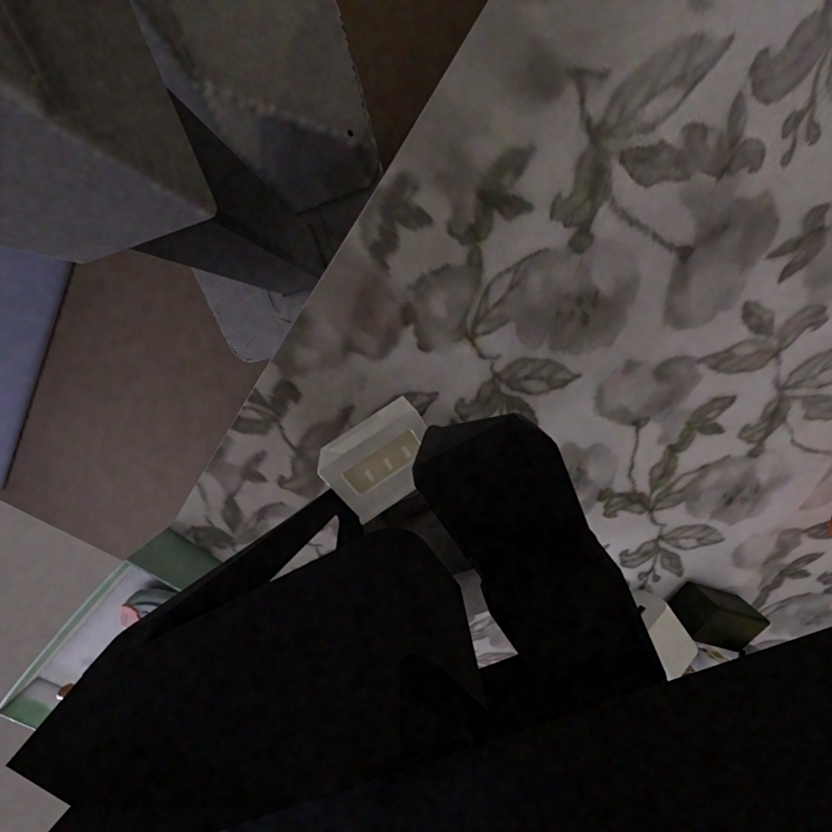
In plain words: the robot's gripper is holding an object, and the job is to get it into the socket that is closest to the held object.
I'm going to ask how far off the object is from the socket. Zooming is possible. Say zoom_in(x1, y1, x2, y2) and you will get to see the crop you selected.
zoom_in(320, 330, 600, 610)
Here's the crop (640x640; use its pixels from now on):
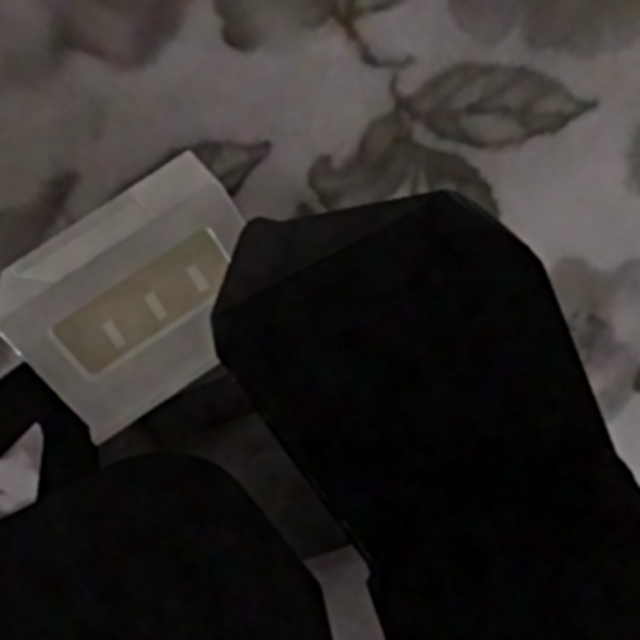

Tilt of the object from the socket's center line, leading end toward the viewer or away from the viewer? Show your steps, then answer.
If it were straight, the object would be seen about 63° from end-on
It's seen about 55° from end-on
Its tail end leans 63 - 55 = 8° toward the viewer, so its leading end points away from the viewer
Answer: Away

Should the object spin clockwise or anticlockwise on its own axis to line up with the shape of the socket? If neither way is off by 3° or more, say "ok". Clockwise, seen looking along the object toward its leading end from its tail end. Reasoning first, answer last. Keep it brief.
Across its leading end, its midline runs from (92, 407) to (277, 283)
Matched to the socket, that would run from (93, 388) to (284, 298)
So it's rolled about 14° anticlockwise
Answer: Clockwise

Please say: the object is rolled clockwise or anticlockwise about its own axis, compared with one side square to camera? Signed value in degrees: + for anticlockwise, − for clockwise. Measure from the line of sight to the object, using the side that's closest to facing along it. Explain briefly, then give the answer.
Across its leading end, its midline runs from (92, 407) to (277, 283)
Square to the camera, that would run from (94, 419) to (270, 276)
So it's rolled about 9° clockwise
Answer: -9

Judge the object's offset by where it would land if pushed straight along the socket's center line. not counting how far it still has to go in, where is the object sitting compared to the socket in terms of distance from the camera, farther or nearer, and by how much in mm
farther, 6.2 mm

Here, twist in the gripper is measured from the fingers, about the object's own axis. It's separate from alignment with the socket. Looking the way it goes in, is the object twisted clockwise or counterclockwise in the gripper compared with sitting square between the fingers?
It's twisted counterclockwise in the gripper.

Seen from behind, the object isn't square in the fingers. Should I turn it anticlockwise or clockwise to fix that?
clockwise

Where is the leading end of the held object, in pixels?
(185, 344)

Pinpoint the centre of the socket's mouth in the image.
(227, 414)

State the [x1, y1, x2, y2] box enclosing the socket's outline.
[108, 333, 355, 509]

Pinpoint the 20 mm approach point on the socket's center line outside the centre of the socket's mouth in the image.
(185, 341)

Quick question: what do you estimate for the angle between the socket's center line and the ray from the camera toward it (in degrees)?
55°

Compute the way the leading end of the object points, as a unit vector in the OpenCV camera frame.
[0.48, 0.77, 0.42]

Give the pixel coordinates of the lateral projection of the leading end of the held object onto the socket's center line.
(193, 356)

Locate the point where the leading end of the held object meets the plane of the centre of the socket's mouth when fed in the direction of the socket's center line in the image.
(218, 400)

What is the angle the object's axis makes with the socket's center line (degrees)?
10°
